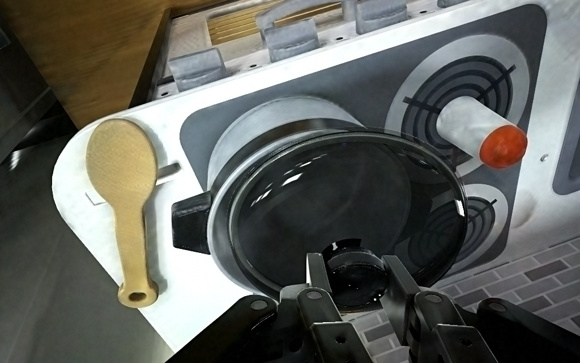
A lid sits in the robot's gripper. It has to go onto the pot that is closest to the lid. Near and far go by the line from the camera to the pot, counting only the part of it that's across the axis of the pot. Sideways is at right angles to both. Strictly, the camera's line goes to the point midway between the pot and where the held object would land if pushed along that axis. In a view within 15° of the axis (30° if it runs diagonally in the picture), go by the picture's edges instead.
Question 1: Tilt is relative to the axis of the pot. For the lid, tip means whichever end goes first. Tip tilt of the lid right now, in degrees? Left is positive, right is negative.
-13°

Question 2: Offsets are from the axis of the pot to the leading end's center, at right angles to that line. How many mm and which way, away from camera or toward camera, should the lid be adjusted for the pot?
13.6 mm away from the camera.
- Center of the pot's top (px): (314, 227)
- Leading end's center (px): (344, 229)
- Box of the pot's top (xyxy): [207, 131, 412, 298]
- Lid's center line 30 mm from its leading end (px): (353, 277)
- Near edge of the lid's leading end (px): (302, 134)
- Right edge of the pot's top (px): (410, 180)
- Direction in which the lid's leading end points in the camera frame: [-0.01, -0.60, 0.80]
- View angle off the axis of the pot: 44°
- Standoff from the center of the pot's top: 24.6 mm
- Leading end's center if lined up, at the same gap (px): (327, 256)
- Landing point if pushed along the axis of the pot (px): (329, 201)
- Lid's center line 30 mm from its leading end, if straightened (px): (368, 272)
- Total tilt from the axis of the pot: 13°
